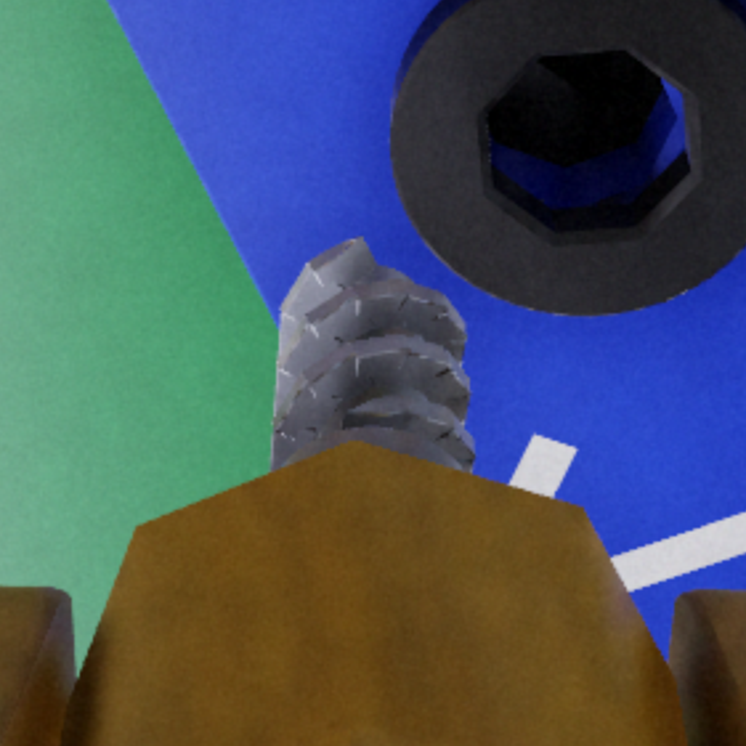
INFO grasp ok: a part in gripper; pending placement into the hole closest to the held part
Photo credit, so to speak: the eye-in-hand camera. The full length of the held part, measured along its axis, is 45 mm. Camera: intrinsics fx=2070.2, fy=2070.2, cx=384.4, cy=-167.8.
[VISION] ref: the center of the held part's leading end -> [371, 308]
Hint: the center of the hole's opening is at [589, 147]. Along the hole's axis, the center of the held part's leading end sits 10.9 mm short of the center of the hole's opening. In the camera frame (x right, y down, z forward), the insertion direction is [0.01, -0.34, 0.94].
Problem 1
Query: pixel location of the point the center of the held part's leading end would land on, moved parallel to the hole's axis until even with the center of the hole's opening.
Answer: [374, 207]
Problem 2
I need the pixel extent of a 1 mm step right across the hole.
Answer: 16.8
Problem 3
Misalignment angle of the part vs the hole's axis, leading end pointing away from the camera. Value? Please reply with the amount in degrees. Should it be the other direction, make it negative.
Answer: -1
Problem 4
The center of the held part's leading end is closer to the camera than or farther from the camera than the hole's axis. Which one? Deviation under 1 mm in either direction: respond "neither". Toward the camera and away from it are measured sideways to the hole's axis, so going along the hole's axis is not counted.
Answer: farther
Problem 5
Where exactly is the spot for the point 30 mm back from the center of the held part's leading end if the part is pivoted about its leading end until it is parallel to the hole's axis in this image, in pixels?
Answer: [359, 707]
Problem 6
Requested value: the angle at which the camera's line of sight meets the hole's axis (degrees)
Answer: 29 degrees
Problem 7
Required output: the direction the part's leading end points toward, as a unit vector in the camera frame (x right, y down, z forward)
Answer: [0.00, -0.35, 0.94]
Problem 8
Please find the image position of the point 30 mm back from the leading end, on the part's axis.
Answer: [370, 713]
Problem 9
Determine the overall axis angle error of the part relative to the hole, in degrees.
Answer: 1 degree
